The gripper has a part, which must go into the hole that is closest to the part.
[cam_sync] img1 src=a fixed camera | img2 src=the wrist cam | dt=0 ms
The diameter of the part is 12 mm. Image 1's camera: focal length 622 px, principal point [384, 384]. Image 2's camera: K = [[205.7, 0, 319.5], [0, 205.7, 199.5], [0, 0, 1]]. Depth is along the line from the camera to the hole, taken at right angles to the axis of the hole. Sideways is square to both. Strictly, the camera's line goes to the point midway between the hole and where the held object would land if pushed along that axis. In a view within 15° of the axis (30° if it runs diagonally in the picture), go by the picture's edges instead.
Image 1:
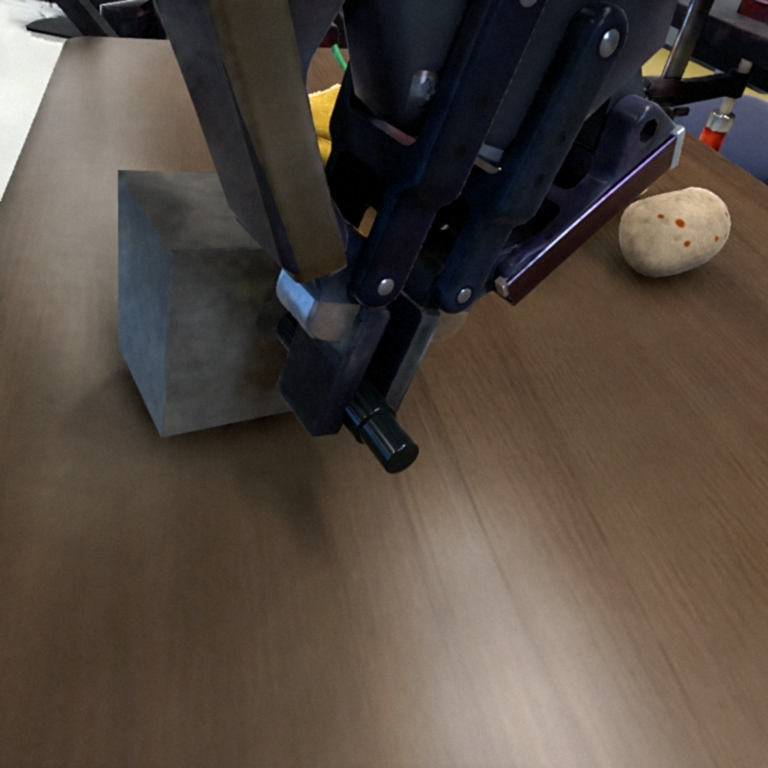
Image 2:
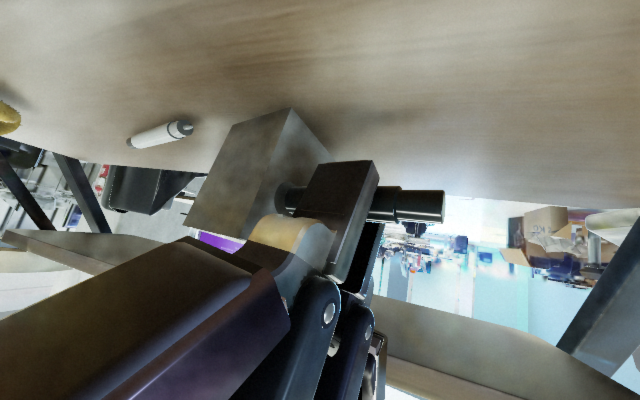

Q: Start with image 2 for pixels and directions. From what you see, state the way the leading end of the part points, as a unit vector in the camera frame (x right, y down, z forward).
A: [-0.81, -0.03, 0.59]
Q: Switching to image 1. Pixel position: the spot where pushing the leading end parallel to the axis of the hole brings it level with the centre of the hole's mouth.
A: [287, 315]
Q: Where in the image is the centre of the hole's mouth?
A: [282, 317]
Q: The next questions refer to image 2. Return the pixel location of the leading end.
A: [293, 200]
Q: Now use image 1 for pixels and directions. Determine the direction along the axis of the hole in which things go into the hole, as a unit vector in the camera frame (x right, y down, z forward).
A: [-0.52, -0.62, 0.59]
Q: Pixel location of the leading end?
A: [294, 325]
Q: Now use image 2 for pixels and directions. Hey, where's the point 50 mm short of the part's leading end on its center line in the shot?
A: [419, 206]
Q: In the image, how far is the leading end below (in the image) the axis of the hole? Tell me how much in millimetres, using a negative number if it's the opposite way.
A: 0
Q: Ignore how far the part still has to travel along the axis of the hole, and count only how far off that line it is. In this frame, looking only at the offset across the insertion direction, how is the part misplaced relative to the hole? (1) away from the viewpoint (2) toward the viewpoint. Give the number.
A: 2
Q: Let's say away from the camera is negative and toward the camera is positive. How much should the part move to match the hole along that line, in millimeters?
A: -2 mm
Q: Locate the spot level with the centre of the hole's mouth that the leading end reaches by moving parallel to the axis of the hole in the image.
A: [285, 200]
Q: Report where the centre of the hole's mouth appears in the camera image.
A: [288, 199]
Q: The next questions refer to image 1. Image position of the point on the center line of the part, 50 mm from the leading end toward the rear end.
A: [388, 441]
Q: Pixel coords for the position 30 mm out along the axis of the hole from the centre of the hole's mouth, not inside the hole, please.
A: [331, 381]
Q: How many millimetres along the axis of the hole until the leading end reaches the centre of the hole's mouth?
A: 5 mm
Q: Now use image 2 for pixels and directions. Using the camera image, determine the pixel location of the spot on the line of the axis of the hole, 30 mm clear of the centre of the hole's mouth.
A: [346, 202]
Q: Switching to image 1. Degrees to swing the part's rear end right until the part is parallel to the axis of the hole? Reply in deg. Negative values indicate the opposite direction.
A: -0.6
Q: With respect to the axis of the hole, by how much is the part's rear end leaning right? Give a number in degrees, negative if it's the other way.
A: 0.6
